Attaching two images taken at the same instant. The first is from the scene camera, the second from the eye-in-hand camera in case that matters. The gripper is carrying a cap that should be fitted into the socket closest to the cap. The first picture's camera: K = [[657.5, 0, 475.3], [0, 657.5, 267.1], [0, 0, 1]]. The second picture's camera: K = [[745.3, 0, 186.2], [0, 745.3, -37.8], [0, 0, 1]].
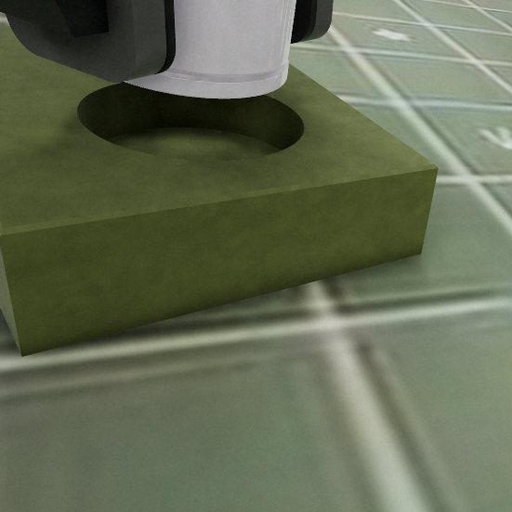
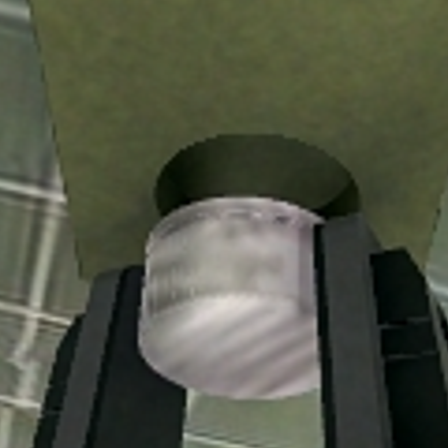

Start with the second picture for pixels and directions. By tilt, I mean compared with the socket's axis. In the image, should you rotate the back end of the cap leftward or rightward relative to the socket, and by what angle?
Leftward, 2.1°

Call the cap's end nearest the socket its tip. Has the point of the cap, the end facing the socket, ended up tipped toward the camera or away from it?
Toward the camera

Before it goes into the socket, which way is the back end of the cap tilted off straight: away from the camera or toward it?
The back end is tilted 3.2° away from the camera.

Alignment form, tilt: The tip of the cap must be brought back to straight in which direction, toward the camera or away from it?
The tip must be brought back 3.2° away from the camera.

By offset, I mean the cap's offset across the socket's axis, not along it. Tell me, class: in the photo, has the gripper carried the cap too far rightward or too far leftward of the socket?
It has carried it too far leftward.

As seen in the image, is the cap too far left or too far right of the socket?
Too far left
